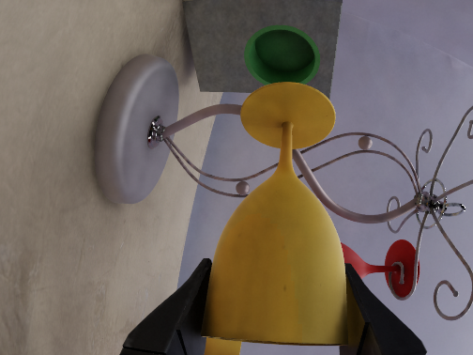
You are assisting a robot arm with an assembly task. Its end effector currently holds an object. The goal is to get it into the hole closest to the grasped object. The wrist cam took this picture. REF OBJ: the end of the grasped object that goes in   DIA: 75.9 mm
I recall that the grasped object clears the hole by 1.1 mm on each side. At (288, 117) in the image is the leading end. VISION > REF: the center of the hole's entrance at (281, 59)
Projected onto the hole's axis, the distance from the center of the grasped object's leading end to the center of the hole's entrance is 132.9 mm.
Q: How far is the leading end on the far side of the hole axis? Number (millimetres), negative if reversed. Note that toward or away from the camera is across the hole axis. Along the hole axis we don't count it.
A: -22.3
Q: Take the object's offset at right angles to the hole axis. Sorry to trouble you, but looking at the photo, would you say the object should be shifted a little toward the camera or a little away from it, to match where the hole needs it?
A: away
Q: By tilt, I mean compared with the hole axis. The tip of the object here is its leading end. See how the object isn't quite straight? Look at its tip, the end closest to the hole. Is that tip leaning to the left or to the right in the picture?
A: Left
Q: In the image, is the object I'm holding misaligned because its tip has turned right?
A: No
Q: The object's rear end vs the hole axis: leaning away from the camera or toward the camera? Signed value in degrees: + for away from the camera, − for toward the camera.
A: 5
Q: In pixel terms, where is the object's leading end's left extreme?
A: (241, 109)
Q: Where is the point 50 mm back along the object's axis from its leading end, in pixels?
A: (284, 167)
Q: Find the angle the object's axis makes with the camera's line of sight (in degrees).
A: 45°
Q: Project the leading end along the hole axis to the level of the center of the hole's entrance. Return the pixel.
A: (302, 47)
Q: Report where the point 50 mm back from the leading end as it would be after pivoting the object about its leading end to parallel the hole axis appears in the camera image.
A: (278, 162)
